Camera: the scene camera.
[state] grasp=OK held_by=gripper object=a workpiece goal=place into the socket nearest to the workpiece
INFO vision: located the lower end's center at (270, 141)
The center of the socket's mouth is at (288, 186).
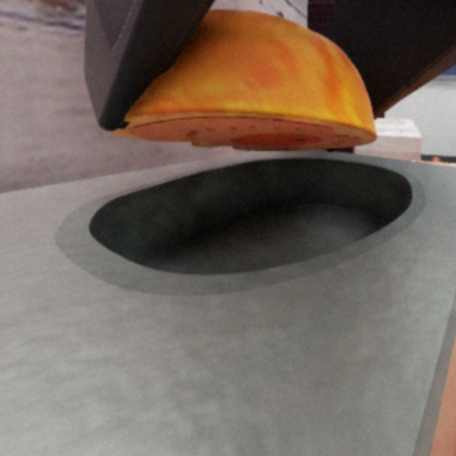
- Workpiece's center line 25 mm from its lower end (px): (270, 41)
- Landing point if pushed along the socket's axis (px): (270, 178)
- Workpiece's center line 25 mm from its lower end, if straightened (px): (272, 32)

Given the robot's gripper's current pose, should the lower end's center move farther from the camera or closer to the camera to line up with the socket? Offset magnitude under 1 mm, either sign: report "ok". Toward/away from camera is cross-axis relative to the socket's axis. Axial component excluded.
Closer

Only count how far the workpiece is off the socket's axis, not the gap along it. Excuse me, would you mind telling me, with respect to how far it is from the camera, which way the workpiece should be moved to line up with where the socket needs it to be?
Nearer the camera

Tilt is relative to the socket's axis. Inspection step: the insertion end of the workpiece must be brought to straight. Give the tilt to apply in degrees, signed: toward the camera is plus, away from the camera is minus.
-14°

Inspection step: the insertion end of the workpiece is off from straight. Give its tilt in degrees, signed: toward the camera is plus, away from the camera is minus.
14°
